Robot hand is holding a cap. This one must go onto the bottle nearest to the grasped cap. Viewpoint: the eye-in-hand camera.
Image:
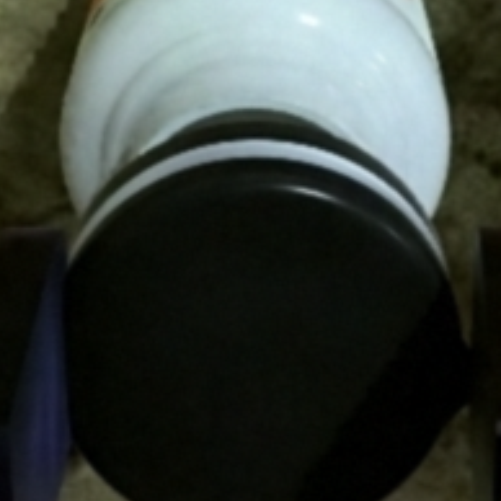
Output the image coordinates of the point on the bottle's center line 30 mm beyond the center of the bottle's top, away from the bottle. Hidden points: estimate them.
[250, 354]
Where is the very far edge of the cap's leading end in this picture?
[251, 470]
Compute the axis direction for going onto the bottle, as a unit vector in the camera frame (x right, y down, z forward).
[0.01, -0.29, 0.96]
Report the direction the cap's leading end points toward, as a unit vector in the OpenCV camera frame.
[-0.01, -0.28, 0.96]
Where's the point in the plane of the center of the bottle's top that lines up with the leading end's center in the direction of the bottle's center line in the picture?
[256, 206]
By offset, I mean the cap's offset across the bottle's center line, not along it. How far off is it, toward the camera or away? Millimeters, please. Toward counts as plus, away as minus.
+2.4 mm
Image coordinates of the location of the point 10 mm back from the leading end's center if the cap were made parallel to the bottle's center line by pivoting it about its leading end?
[254, 347]
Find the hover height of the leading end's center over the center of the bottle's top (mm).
22.9
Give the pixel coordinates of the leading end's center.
[254, 300]
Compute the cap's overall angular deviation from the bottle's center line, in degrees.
1
